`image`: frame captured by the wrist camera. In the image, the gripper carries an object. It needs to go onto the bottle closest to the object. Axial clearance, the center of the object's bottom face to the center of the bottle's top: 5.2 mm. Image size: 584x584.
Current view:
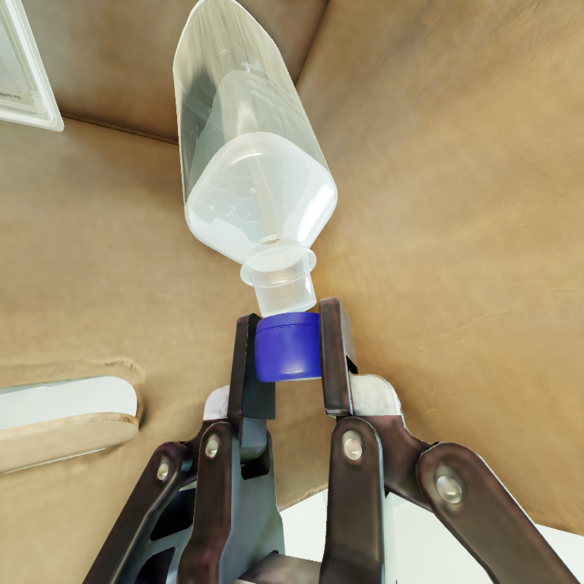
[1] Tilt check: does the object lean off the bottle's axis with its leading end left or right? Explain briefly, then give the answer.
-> Leading end at [292, 322]
20 mm back along its center line: [296, 374]
If it were straight, that would be at [305, 373]
The difference has a component of 9.3 px left
At about 2.71 px/mm, that's 9.3 / 2.71 = 3.4 mm
Its tail end leans asin(3.4 / 20) = 10° that way, so its leading end points right
So: Right
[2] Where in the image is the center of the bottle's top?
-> [289, 308]
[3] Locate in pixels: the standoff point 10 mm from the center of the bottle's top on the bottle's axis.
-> [295, 332]
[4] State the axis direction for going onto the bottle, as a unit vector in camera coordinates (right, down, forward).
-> [-0.24, -0.90, 0.38]
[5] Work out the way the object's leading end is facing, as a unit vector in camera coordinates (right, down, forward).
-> [-0.07, -0.93, 0.37]
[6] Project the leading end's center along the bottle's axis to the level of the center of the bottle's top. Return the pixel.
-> [289, 309]
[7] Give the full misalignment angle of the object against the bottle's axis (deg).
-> 10
